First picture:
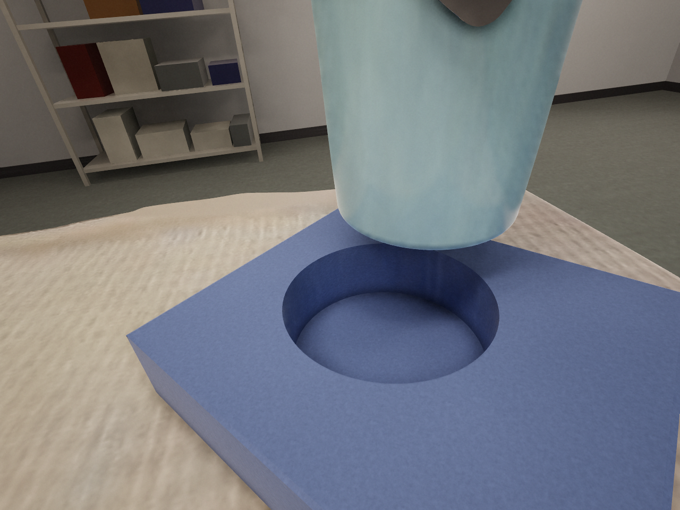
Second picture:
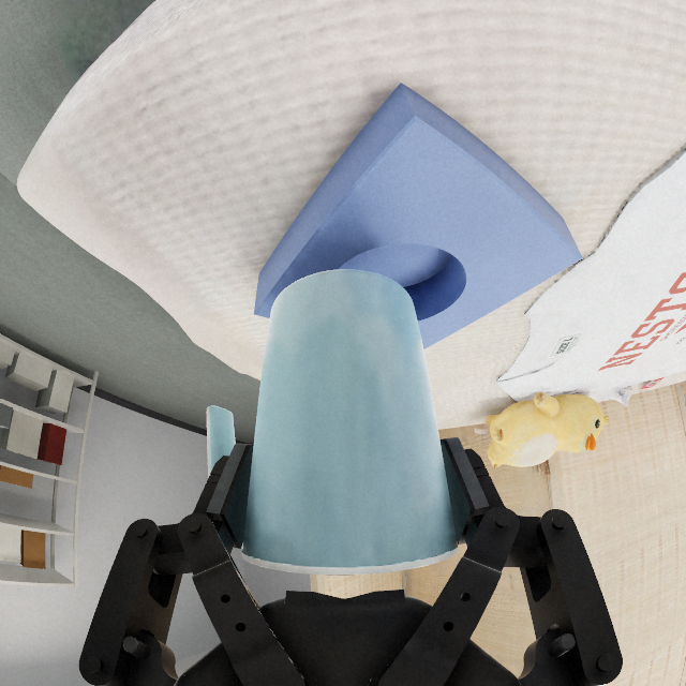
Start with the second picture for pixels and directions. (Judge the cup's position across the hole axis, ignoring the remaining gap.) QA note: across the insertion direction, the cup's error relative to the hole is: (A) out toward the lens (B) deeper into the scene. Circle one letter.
A
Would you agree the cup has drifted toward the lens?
Yes
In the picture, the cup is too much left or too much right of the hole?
Too much left
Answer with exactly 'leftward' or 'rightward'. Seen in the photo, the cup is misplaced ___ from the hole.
leftward
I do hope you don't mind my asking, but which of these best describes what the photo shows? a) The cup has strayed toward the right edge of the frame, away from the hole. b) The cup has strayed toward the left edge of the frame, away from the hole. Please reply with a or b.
b
